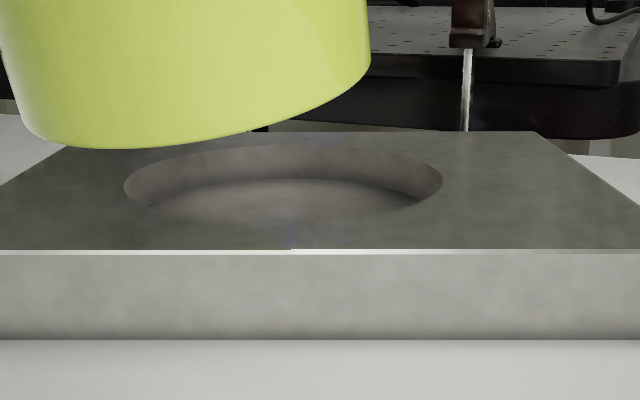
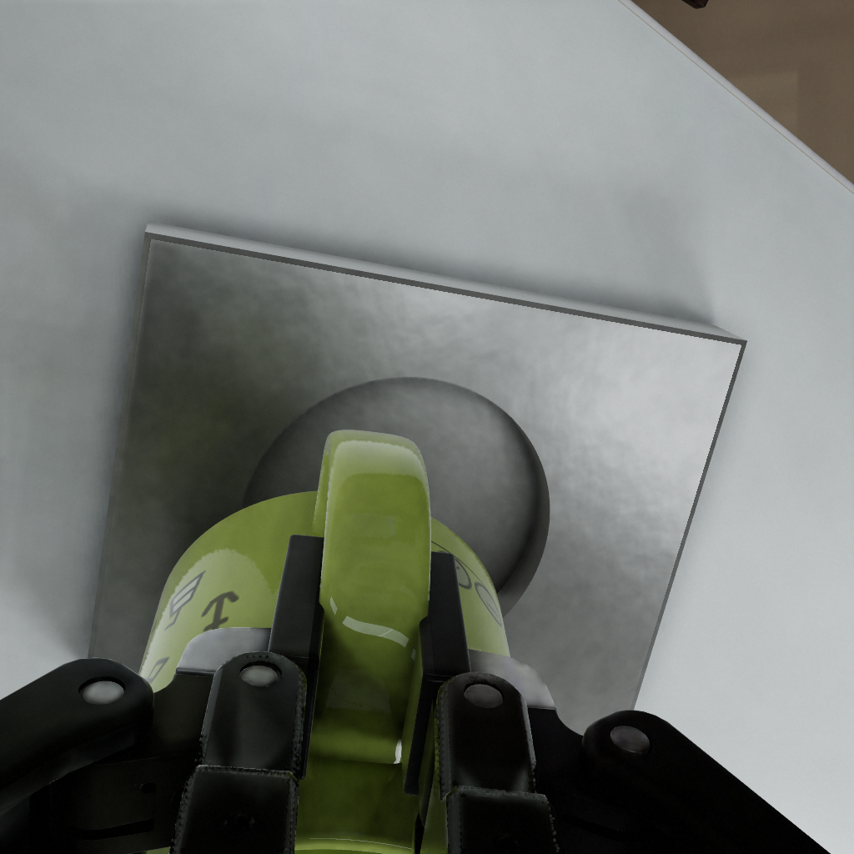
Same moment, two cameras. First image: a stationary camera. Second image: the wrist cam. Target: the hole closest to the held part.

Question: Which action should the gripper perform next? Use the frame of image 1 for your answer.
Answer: Tilt the held part's back end 8° right and 11° away from the camera, pivoting on its leading end. Shift the held part 20.9 mm right and 15.0 mm away from the camera. Then guide it straight in.
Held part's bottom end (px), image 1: [200, 79]
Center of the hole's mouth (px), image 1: [284, 176]
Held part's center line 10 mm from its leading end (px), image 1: [191, 39]
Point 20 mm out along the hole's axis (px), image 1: [283, 103]
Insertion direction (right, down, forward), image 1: [0.01, 0.96, 0.27]
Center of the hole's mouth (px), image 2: [398, 530]
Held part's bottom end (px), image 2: [331, 633]
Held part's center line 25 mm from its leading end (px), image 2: [328, 707]
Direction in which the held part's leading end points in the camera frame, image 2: [-0.05, -0.48, 0.88]
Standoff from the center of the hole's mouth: 28.4 mm
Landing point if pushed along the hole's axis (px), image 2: [318, 580]
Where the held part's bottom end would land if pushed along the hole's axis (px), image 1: [205, 192]
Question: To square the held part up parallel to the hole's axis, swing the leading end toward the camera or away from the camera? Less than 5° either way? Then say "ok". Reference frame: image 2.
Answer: Away
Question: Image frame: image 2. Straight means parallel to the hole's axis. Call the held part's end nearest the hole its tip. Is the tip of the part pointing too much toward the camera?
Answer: Yes
